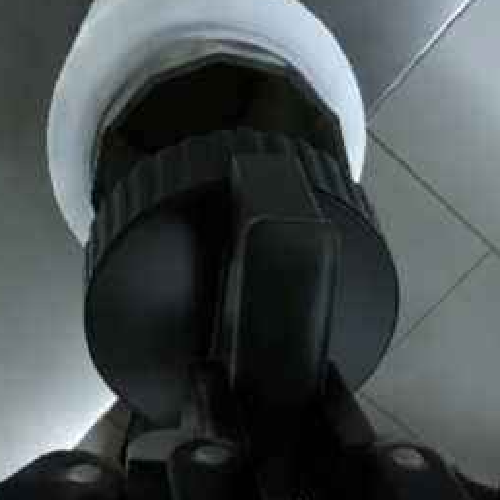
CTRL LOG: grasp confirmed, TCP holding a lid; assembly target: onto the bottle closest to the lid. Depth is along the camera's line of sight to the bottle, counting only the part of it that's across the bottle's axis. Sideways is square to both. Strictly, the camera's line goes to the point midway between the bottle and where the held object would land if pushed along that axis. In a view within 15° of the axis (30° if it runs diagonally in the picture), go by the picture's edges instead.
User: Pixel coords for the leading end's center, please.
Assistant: [231, 271]

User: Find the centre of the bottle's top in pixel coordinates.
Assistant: [222, 193]

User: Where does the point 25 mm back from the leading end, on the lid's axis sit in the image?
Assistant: [243, 333]

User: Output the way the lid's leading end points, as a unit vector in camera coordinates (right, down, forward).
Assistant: [-0.04, -0.64, 0.76]

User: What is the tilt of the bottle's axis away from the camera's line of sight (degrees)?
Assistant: 16

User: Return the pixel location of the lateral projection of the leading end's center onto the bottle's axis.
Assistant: [227, 208]

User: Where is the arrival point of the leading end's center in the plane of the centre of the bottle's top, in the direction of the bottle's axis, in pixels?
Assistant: [225, 253]

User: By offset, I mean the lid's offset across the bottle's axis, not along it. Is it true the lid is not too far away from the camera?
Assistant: No

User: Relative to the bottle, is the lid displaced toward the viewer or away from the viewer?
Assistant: Away from the viewer

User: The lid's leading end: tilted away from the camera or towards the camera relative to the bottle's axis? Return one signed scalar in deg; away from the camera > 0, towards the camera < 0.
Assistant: -11

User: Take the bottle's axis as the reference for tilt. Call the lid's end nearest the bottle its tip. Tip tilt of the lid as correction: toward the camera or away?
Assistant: As correction, the tip should be tilted 11° away from the camera.
